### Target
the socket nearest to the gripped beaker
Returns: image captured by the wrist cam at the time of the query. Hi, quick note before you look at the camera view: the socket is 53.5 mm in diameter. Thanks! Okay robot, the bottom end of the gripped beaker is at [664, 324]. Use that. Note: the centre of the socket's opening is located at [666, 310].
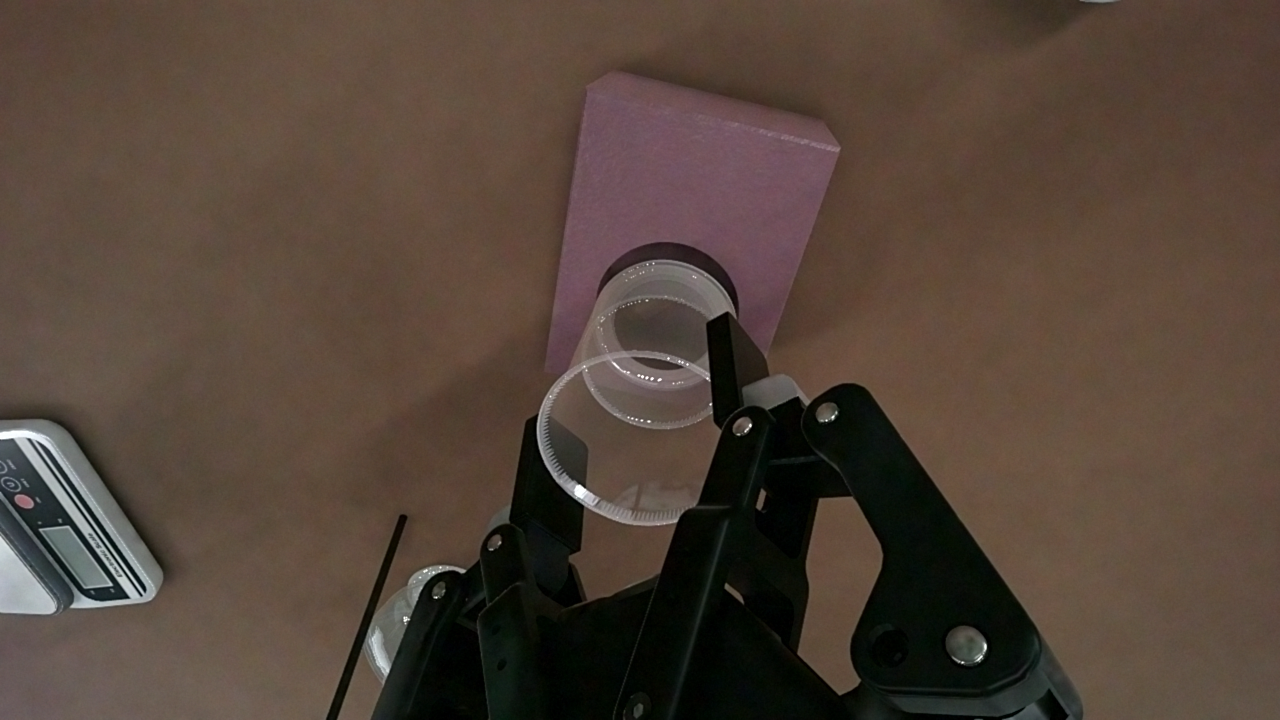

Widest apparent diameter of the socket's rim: 144 px
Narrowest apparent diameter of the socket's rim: 129 px
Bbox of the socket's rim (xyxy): [595, 241, 739, 372]
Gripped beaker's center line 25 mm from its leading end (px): [658, 358]
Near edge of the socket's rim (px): [681, 243]
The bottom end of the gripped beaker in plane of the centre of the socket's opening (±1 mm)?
No
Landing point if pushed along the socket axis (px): [666, 318]
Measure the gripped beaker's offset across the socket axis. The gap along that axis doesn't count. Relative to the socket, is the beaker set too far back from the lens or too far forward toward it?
Too far back from the lens, 3.0 mm.
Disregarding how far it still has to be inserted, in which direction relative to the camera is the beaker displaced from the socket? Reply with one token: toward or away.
away
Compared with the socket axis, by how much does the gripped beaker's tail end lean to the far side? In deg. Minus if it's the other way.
1
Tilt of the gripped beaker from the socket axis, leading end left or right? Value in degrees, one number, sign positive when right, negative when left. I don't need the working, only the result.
-1
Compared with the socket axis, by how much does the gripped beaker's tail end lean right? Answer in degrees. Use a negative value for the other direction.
1
